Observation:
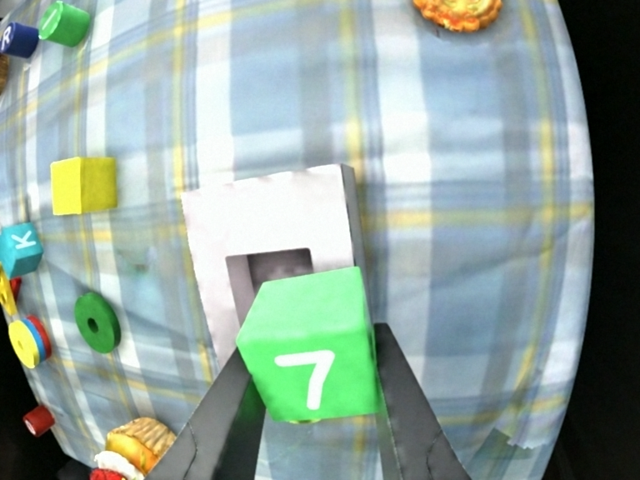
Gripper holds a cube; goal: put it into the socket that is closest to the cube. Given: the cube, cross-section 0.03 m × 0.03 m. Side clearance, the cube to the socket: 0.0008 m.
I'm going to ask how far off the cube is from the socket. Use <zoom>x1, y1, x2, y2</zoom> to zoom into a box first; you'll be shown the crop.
<zoom>130, 120, 490, 480</zoom>
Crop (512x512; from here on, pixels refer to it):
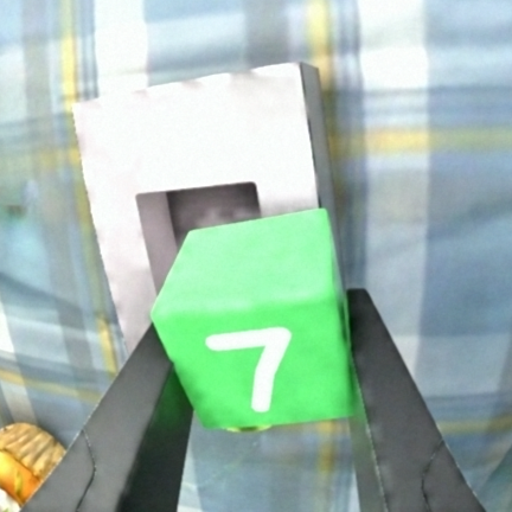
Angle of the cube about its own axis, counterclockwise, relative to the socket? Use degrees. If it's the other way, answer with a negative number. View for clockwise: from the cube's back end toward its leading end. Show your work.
Across its leading end, its midline runs from (207, 286) to (338, 267)
Matched to the socket, that would run from (206, 284) to (339, 270)
So it's rolled about 3° counterclockwise
Answer: 3
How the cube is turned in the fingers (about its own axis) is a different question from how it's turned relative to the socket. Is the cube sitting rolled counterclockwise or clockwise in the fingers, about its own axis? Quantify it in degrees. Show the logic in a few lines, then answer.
Across its leading end, its midline runs from (207, 286) to (338, 267)
Square in the fingers, that would run from (205, 276) to (339, 277)
So it's rolled about 11° counterclockwise
Answer: Counterclockwise, 11°
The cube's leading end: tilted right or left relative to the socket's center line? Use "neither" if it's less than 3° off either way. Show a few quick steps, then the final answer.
Leading end at (271, 277)
30 mm back along its center line: (259, 373)
If it were straight, that would be at (236, 348)
The difference has a component of 21.2 px right
At about 5.9 px/mm, that's 21.2 / 5.9 = 3.6 mm
Its back end leans asin(3.6 / 30) = 7° that way, so its leading end points left
Answer: Left
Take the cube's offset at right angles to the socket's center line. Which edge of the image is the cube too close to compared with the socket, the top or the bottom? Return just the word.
bottom
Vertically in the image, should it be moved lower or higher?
Higher
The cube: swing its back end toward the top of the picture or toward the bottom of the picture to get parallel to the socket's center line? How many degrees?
Up, 9°
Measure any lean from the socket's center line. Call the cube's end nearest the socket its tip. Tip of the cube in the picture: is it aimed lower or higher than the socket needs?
higher
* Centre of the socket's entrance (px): (203, 250)
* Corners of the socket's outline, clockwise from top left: (134, 193), (255, 180), (275, 305), (159, 308)
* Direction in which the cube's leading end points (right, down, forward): [0.07, -0.34, 0.94]
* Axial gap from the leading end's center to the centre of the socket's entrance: 8.2 mm
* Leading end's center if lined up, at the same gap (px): (192, 262)
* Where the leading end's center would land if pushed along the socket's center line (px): (278, 264)
